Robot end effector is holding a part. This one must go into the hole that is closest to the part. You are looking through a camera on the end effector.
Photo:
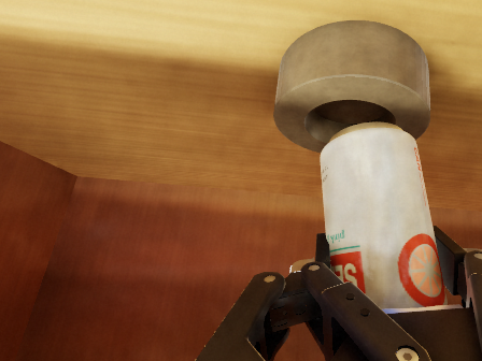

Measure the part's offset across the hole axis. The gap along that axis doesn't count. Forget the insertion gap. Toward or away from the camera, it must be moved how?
Away from the camera

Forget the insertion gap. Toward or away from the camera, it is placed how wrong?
Too much toward the camera

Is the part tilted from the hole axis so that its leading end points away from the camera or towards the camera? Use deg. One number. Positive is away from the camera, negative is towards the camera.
0.5
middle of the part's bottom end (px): [365, 141]
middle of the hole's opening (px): [349, 126]
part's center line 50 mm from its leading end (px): [376, 221]
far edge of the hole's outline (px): [350, 146]
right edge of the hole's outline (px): [396, 127]
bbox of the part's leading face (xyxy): [327, 120, 404, 157]
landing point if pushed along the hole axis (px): [366, 119]
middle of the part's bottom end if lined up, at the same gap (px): [348, 148]
